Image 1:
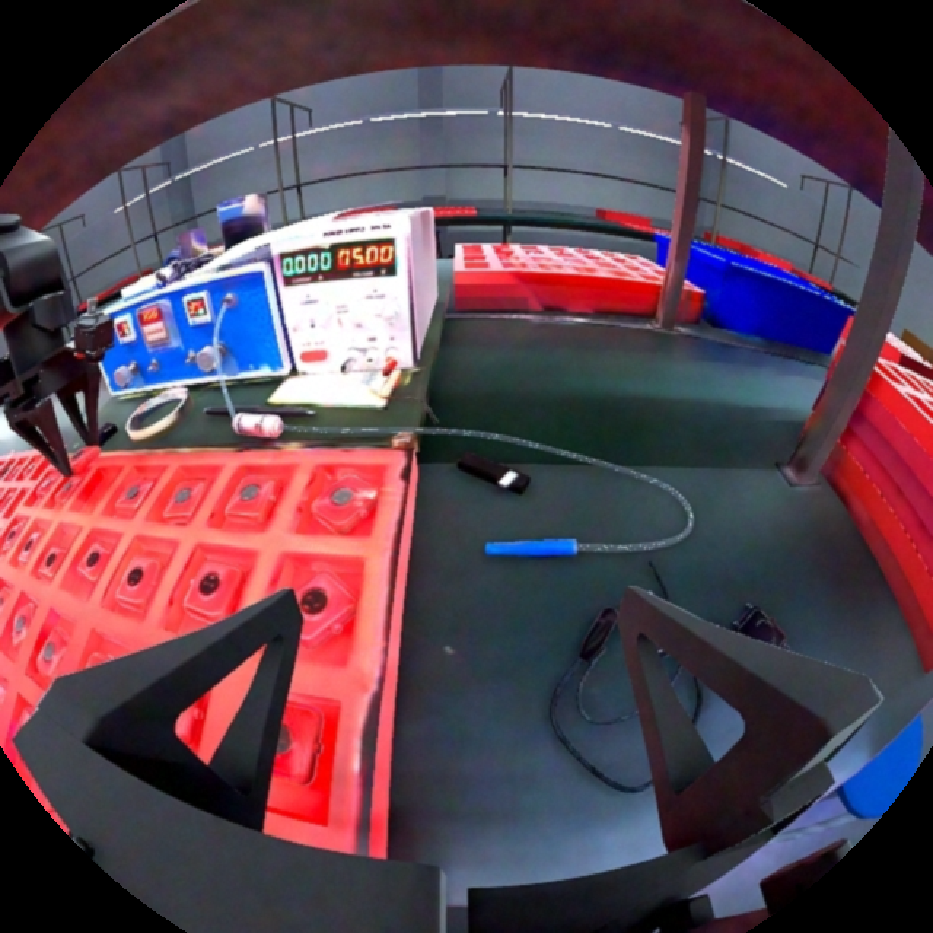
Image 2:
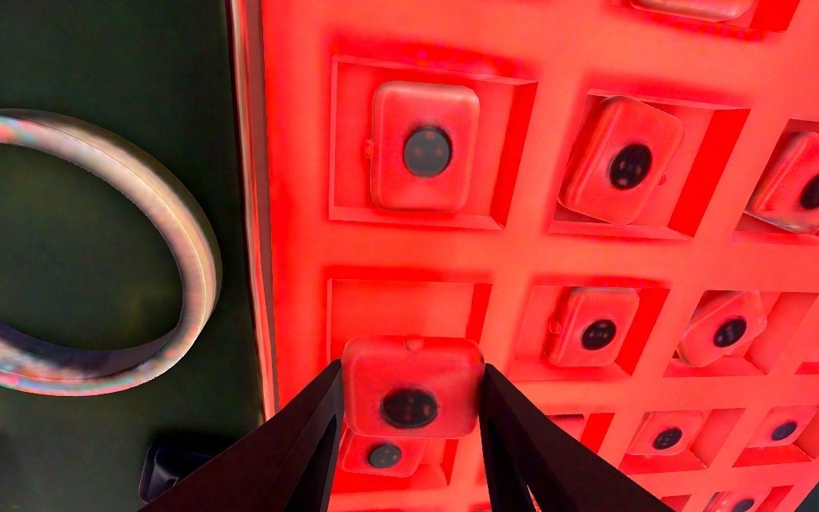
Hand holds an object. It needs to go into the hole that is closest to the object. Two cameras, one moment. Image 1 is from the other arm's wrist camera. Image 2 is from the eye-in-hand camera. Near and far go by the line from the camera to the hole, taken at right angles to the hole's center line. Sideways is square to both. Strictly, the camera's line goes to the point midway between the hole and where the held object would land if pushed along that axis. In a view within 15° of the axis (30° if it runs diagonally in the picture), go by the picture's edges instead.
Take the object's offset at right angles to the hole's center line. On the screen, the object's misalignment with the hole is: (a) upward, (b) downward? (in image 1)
(a) upward
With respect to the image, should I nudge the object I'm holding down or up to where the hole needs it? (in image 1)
down
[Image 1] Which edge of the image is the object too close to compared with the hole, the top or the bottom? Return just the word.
top
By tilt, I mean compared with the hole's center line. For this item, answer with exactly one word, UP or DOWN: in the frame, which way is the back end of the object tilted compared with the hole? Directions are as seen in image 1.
UP
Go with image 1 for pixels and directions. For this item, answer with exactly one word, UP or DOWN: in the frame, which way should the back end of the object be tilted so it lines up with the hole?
DOWN
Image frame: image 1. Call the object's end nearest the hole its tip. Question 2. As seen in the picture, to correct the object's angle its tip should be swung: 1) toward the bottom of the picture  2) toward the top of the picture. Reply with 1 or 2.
2
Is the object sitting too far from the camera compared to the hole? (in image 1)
No
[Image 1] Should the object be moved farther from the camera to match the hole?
Yes
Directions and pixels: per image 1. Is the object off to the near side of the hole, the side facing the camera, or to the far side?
near
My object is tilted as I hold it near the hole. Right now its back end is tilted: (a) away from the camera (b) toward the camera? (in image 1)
a
